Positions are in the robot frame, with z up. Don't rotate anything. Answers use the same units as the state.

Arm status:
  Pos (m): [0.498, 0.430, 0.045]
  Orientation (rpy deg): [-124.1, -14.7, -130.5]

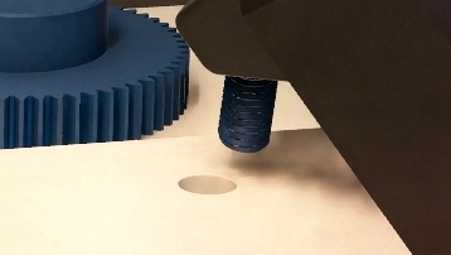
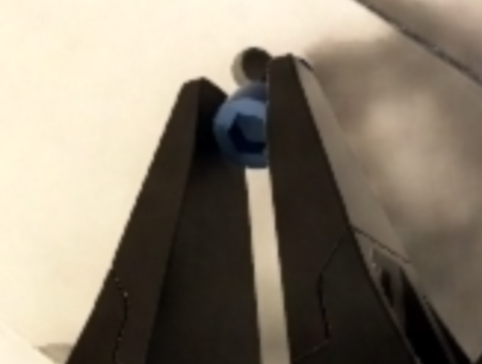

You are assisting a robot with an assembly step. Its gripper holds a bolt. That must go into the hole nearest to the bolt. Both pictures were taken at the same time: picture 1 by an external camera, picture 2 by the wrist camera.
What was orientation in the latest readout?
[-124.1, -14.7, -130.5]
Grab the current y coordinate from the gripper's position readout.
0.430 m
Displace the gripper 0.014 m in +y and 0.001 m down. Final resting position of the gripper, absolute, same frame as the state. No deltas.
[0.498, 0.444, 0.044]
